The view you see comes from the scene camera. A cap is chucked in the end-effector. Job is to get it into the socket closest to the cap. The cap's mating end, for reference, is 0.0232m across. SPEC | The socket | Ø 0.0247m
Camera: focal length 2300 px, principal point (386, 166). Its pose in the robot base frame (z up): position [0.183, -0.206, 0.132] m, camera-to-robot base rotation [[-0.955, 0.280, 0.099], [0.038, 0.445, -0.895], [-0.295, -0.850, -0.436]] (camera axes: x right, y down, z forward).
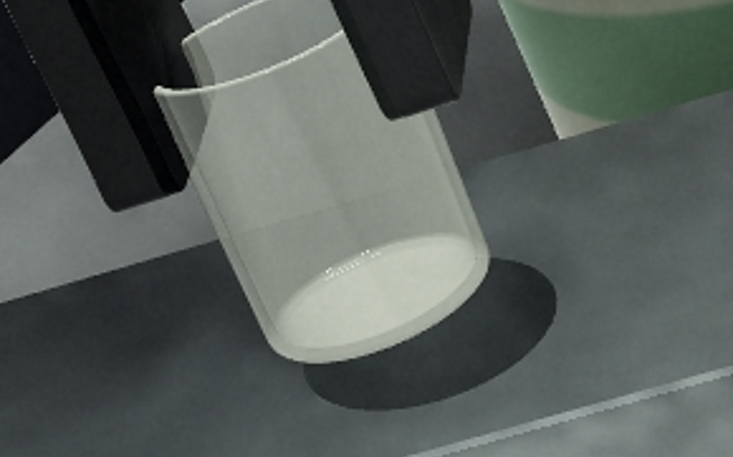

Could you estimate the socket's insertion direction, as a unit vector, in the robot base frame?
[0.00, 0.00, -1.00]
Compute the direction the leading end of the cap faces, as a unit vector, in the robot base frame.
[-0.07, 0.10, -0.99]
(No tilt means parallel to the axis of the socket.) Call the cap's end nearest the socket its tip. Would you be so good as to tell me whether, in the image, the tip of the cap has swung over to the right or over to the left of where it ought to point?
It has swung 3° over to the right.
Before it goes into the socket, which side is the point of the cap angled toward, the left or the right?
It's angled toward the right.
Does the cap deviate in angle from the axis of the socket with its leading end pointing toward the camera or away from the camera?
toward
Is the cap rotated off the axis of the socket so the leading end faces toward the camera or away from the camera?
toward
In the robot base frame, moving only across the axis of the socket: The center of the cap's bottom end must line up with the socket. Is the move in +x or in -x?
-x
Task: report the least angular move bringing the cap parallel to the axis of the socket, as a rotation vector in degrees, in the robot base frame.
[-5, -4, 0]
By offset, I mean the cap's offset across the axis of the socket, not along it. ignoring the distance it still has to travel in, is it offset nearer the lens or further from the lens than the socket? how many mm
further from the lens, 4.7 mm
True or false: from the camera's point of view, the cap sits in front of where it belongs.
False
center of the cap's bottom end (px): (381, 302)
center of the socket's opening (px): (429, 330)
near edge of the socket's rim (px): (453, 396)
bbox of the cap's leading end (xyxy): [271, 240, 493, 367]
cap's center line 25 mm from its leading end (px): (281, 70)
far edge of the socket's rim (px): (407, 271)
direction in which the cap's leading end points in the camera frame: [0.36, 0.87, 0.34]
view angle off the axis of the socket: 60 degrees
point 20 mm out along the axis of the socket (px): (365, 148)
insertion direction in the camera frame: [0.29, 0.85, 0.44]
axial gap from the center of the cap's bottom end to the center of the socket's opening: 2.0 mm
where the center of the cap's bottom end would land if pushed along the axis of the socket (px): (387, 319)
